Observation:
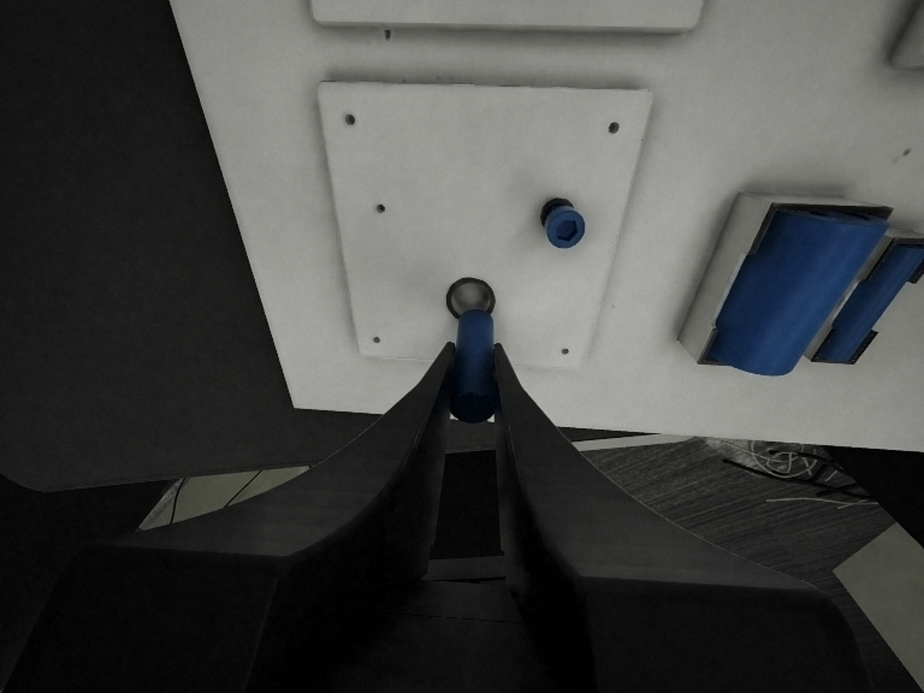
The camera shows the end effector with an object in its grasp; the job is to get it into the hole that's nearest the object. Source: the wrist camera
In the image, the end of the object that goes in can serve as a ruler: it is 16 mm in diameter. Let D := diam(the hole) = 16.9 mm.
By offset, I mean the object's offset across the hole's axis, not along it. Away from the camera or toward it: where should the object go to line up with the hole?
Toward it
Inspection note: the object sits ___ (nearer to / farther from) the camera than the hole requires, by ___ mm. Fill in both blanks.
Farther from, 8.9 mm
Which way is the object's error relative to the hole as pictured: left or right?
Right
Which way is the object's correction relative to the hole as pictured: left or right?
Left
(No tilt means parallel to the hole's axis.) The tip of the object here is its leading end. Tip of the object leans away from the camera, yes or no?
No
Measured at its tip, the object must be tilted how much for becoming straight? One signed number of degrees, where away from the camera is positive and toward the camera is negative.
+6°
